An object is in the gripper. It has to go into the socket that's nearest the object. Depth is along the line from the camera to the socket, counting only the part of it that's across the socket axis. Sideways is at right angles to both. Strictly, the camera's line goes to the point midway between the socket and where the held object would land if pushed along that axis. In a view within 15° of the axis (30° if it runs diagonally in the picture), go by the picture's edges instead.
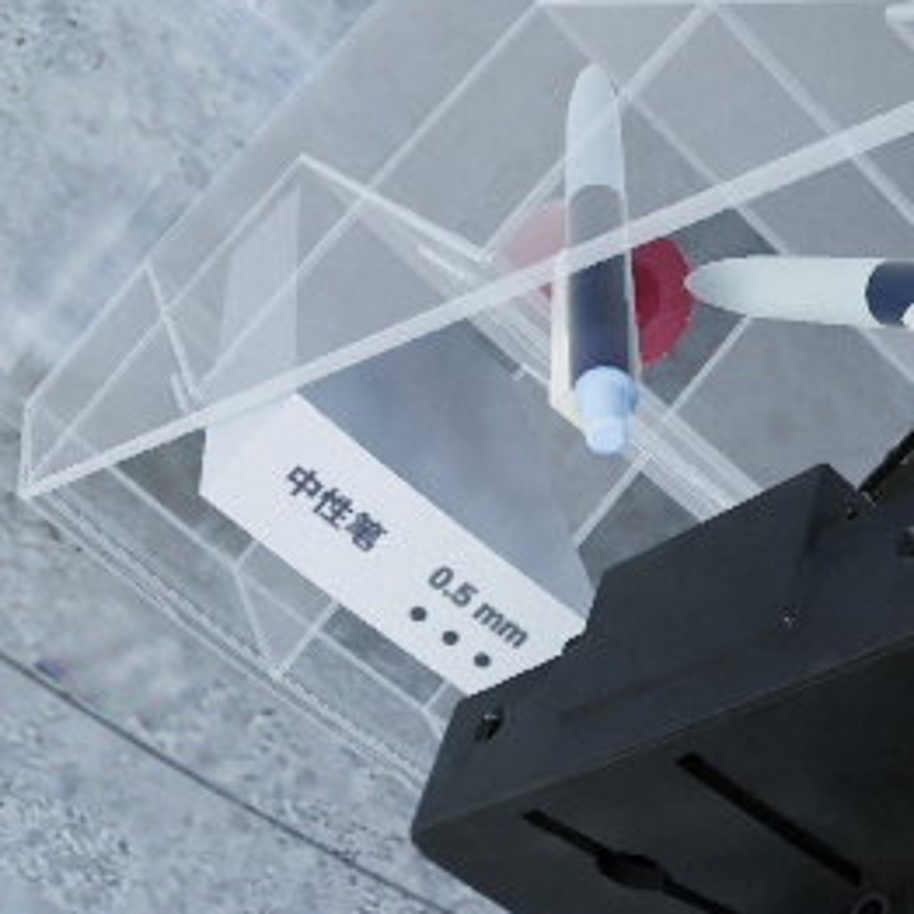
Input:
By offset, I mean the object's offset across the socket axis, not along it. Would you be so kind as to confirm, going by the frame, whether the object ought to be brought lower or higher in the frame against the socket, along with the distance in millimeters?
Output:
Lower, 7.5 mm
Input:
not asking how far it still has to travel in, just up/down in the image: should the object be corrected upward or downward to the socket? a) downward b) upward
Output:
a
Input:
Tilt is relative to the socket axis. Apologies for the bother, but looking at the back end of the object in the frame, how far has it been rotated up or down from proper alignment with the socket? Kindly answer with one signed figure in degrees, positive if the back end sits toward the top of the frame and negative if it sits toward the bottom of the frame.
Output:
+8°
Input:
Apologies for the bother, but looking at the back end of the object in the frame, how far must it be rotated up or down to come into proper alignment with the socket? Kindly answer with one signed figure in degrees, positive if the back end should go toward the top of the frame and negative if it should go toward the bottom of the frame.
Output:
-8°
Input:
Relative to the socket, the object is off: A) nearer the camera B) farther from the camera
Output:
B
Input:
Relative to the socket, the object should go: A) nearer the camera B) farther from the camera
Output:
A
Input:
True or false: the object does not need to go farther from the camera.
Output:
True
